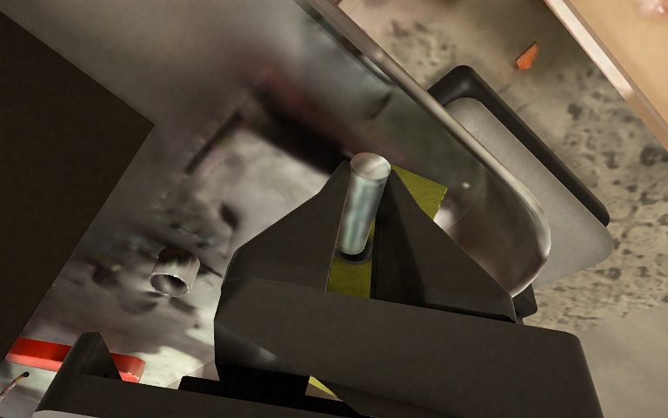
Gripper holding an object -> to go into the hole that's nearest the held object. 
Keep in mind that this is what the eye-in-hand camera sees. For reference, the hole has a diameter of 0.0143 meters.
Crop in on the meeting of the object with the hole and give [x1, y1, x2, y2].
[290, 150, 450, 310]
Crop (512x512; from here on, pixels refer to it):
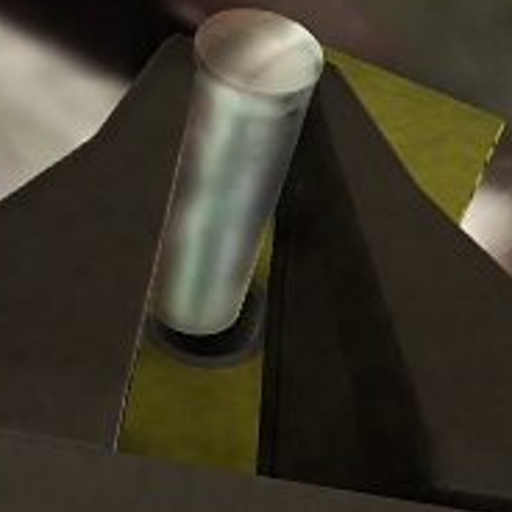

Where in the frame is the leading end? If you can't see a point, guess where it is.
[192, 300]

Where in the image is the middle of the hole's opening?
[204, 311]

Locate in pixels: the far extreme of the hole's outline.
[215, 269]

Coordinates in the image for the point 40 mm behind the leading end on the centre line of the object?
[258, 53]

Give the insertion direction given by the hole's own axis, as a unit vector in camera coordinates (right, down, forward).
[-0.14, 0.68, 0.72]

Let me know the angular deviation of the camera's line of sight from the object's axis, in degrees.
42°

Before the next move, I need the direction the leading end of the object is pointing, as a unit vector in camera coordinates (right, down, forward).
[-0.15, 0.70, 0.70]

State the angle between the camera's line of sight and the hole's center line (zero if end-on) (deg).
40°

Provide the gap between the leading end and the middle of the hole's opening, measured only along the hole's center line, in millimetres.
2 mm

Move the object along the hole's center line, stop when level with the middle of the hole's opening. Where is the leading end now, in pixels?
[190, 310]

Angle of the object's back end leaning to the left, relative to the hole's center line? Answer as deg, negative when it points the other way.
0

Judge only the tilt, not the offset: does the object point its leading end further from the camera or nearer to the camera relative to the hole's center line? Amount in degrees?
nearer, 1°
